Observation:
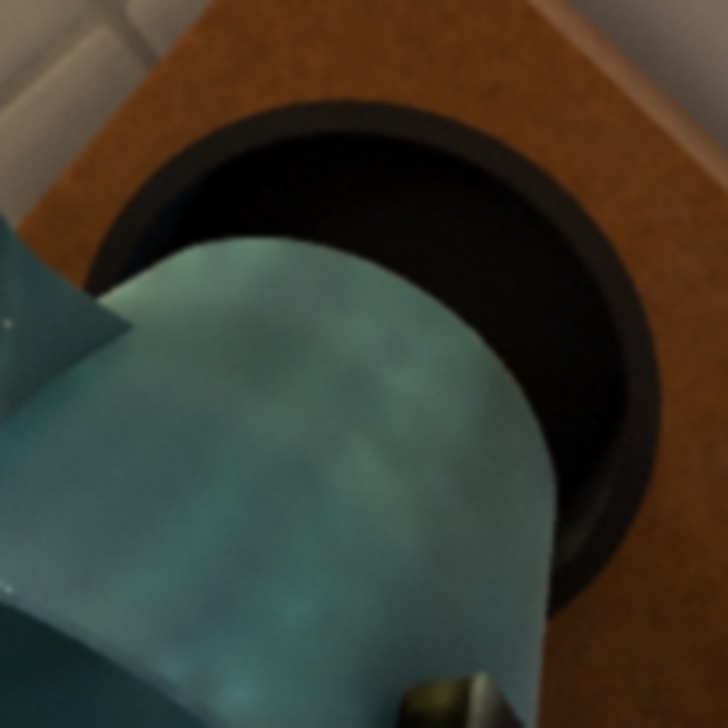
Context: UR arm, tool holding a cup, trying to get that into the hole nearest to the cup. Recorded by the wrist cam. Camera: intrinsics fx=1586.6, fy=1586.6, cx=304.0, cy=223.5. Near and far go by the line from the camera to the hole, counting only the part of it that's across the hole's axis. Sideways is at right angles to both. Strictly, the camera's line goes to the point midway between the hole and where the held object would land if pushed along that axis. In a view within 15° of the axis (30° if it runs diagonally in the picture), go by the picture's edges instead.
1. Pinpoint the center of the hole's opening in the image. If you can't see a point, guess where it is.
(354, 395)
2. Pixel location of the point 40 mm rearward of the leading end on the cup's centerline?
(179, 662)
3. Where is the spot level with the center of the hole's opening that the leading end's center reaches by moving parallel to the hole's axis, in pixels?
(350, 393)
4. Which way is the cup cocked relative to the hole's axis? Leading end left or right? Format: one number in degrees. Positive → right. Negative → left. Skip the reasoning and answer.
1
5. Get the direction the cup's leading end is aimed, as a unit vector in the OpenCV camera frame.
[0.41, -0.53, 0.74]
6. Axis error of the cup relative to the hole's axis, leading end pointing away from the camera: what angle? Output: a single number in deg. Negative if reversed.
-23
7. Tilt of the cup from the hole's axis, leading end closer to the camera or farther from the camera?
Closer
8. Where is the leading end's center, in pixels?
(327, 431)
